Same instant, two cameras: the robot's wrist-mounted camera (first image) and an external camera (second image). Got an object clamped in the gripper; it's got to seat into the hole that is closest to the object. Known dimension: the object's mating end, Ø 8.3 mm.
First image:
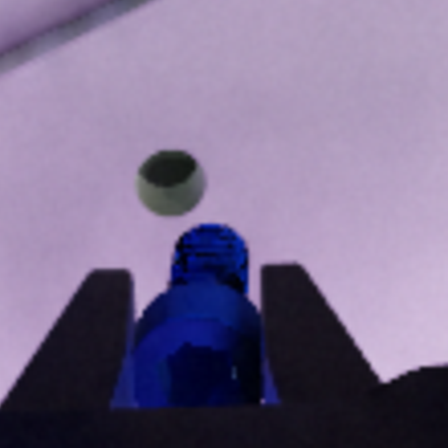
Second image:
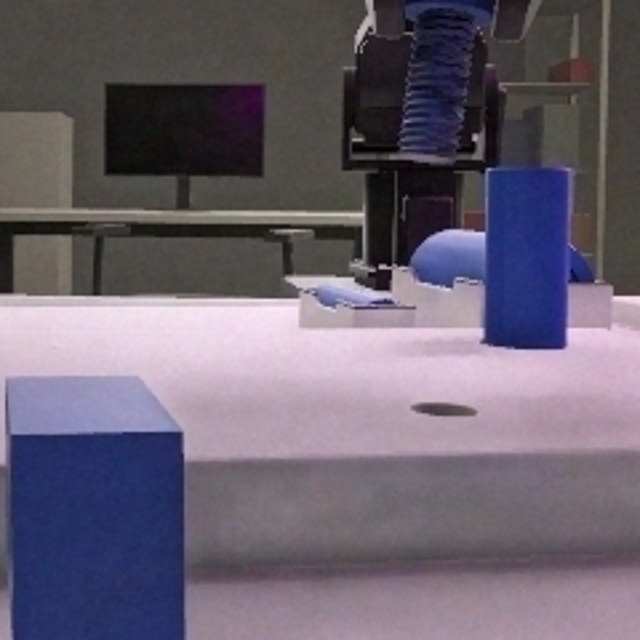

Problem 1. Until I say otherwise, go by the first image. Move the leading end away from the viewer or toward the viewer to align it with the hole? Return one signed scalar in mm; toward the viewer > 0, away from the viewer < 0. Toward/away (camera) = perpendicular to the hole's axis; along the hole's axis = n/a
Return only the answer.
-1.2

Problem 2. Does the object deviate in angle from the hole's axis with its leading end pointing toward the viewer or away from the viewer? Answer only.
toward

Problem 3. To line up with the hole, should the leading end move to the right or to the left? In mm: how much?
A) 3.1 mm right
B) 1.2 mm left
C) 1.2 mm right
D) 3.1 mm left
D

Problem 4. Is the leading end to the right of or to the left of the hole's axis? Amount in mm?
3.1 mm right

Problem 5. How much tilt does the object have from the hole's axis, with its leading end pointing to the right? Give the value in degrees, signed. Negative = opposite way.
8

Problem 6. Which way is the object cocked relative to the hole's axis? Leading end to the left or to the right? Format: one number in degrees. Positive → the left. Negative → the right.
-8

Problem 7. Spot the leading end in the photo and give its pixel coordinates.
x=211, y=256

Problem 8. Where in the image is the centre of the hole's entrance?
x=170, y=183

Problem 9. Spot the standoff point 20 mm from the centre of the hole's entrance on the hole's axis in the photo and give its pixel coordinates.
x=178, y=229

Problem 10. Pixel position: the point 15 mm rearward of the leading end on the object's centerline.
x=202, y=318

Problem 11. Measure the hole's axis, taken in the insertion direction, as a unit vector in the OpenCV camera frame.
[-0.05, -0.11, 0.99]

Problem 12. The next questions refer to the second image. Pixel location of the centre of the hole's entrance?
x=444, y=409

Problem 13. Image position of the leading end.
x=426, y=158

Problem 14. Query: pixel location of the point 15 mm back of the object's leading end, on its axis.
x=443, y=53

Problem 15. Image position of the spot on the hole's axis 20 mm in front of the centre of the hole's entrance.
x=446, y=267

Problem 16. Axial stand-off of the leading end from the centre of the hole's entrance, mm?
35.2 mm

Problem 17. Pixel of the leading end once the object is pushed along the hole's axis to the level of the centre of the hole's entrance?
x=422, y=409

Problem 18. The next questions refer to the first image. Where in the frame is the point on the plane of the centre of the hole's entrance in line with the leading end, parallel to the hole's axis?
x=192, y=170
